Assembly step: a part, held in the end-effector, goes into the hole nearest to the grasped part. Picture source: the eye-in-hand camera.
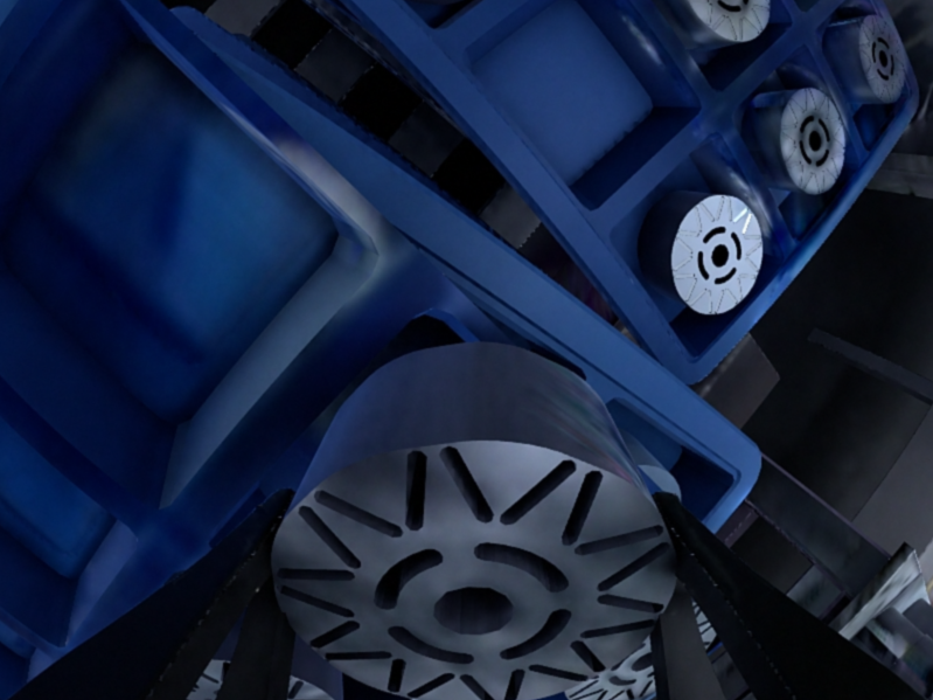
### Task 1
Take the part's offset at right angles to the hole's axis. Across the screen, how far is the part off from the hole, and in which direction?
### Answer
11.5 mm to the right
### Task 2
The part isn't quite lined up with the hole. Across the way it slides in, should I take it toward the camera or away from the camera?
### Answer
away
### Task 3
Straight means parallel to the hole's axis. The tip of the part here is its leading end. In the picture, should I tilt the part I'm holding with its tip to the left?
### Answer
Yes
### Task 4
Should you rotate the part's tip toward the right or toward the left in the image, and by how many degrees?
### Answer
Toward the left, 12°
